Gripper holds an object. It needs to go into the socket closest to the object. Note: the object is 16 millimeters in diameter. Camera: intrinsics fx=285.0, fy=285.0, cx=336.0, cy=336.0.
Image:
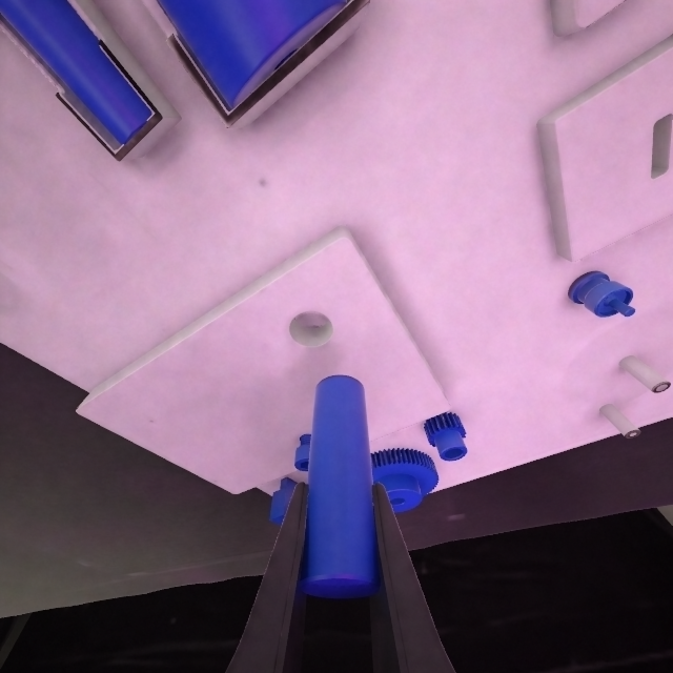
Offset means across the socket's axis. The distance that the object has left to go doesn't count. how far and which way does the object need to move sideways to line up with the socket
9.7 mm left
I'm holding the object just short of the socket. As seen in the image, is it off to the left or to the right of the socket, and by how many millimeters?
To the right, 9.7 mm
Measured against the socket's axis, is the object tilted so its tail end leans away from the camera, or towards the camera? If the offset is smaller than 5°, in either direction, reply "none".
none
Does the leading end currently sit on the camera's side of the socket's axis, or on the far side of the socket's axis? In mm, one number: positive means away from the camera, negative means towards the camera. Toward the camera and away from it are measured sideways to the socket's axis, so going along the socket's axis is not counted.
4.0
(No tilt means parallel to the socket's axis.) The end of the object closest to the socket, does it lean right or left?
It leans right.
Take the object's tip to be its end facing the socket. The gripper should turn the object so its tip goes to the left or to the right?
So the tip goes to the left.
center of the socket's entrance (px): (311, 330)
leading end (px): (339, 391)
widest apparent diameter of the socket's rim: 43 px
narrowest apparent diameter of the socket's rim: 35 px
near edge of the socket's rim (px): (310, 312)
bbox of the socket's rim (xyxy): [289, 312, 332, 347]
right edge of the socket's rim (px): (332, 330)
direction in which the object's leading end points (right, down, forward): [0.01, -0.61, 0.79]
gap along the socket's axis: 28.7 mm
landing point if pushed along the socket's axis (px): (335, 337)
